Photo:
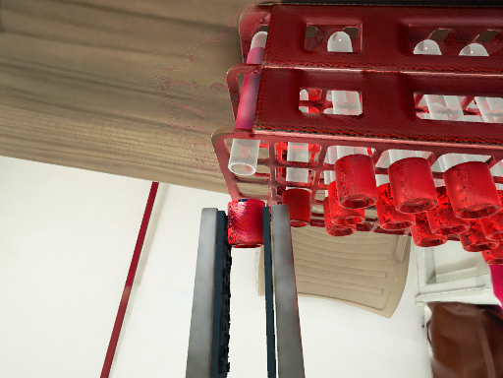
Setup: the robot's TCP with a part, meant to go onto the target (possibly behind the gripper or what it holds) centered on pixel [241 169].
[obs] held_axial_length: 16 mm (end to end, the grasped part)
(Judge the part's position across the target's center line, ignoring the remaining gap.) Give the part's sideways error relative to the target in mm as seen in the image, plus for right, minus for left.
+3.7 mm
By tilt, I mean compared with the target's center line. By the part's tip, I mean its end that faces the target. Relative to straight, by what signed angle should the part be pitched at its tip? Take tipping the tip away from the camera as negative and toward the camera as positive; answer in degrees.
-6°
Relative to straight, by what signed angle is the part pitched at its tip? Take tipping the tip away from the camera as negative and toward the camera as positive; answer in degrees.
+6°
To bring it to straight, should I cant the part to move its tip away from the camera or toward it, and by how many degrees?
Tip away from the camera, 6°
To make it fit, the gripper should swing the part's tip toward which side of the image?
Right
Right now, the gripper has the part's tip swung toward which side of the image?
Left
